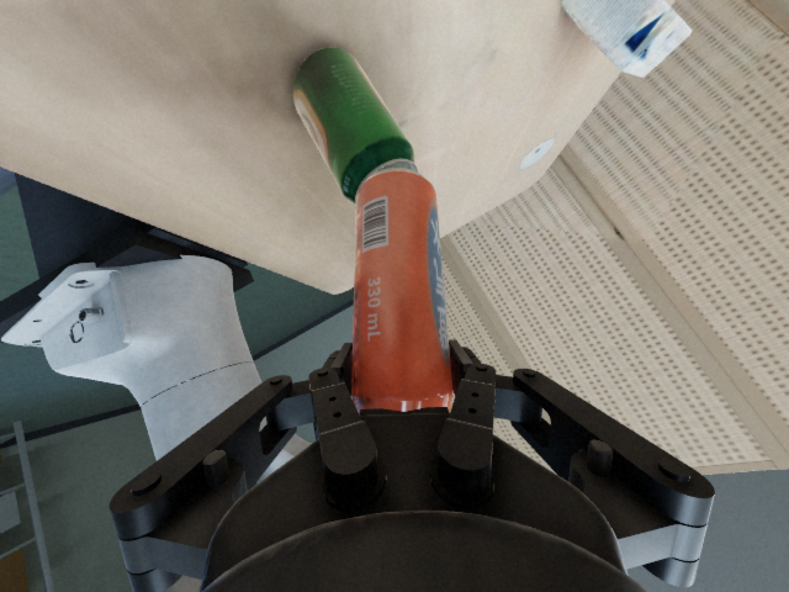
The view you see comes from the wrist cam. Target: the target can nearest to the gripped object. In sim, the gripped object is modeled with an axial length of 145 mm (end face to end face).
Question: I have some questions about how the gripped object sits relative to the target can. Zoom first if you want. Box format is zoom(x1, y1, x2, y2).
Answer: zoom(250, 40, 680, 470)
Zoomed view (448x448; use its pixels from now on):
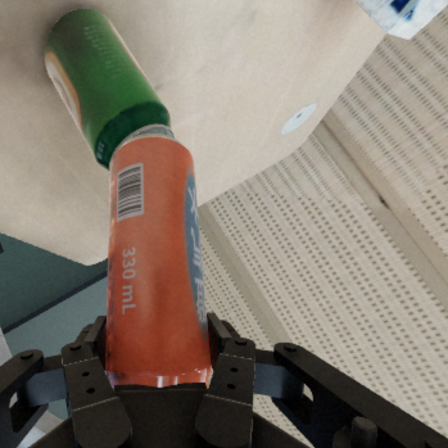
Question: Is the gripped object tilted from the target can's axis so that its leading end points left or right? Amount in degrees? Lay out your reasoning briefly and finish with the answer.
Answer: Leading end at (151, 159)
50 mm back along its center line: (153, 226)
If it were straight, that would be at (187, 219)
The difference has a component of 31.9 px left
At about 1.57 px/mm, that's 31.9 / 1.57 = 20.3 mm
Its rear end leans asin(20.3 / 50) = 24° that way, so its leading end points right
Answer: right, 24 degrees
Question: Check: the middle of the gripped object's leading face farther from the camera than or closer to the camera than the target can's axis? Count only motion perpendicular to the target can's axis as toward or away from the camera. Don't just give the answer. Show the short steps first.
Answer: Leading end at (151, 159), target can at (143, 157)
Gap along the axis ≈ 14.8 mm
Pushed straight on, it lands at (141, 143)
Its miss has a component of 12.6 px closer to the camera
Scale that way ≈ 0.79 px/mm
Offset = 12.6 / 0.79 = 15.9 mm
Answer: closer
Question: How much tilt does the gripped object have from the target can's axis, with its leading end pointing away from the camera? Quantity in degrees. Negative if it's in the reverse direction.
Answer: 13
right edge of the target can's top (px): (174, 135)
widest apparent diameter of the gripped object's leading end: 71 px
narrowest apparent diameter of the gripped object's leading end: 49 px
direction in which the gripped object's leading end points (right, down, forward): [-0.02, -0.96, 0.27]
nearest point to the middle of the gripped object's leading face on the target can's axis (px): (152, 172)
